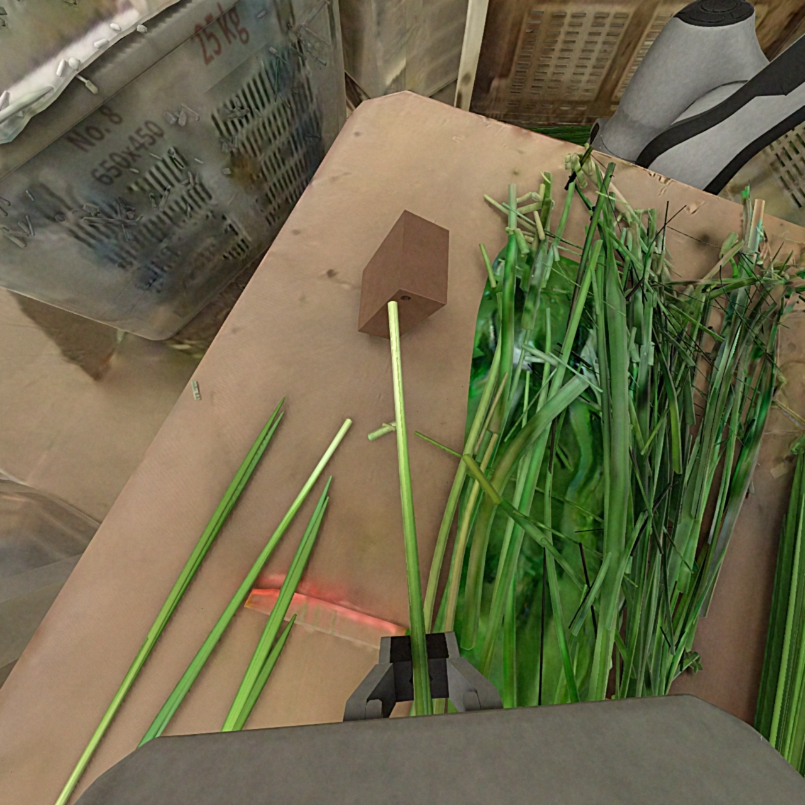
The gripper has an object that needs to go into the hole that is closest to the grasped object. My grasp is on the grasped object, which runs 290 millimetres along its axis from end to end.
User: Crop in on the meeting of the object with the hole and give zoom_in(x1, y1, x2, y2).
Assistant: zoom_in(350, 260, 450, 360)
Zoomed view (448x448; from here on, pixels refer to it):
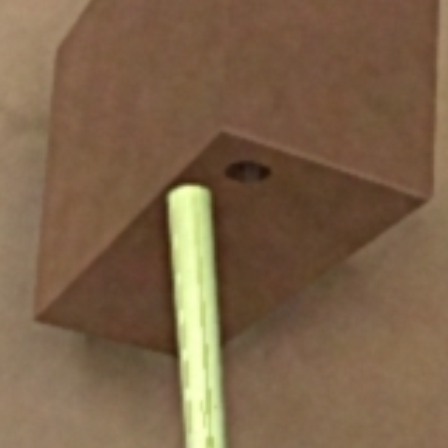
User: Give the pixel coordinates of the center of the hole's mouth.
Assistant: (247, 172)
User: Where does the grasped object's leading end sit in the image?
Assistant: (188, 185)
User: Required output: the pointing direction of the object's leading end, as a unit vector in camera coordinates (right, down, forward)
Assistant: [-0.07, -1.00, 0.07]
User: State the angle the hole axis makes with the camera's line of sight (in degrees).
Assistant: 61°
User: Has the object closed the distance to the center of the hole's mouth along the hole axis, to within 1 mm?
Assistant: no
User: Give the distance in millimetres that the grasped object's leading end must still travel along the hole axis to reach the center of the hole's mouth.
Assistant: 5.1 mm
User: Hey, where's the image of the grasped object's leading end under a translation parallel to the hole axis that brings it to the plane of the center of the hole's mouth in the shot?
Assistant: (191, 145)
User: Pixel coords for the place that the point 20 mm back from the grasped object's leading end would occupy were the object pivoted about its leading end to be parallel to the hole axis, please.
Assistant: (177, 346)
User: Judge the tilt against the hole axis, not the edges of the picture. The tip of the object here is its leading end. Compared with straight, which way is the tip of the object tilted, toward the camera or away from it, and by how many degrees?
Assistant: Toward the camera, 6°
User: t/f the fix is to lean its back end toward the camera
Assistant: true
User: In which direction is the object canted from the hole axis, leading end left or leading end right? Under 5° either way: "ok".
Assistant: left
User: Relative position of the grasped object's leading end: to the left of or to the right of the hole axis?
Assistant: left
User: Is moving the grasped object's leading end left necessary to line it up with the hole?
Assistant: no
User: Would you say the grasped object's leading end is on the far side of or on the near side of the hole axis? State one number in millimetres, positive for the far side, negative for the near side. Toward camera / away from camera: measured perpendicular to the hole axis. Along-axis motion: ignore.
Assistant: -5.1
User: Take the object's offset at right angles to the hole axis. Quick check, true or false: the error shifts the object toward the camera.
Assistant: True
